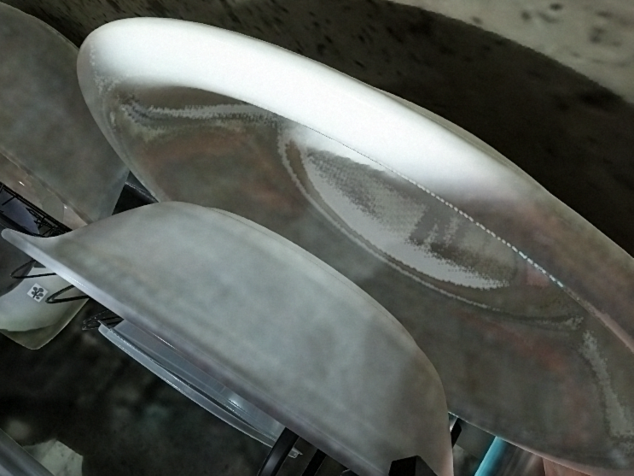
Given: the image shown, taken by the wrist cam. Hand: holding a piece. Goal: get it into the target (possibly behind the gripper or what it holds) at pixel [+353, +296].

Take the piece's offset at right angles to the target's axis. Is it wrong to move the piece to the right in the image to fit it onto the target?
No

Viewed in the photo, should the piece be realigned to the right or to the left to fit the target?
Right

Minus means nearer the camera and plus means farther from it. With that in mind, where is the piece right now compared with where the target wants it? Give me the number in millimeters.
+19.6 mm
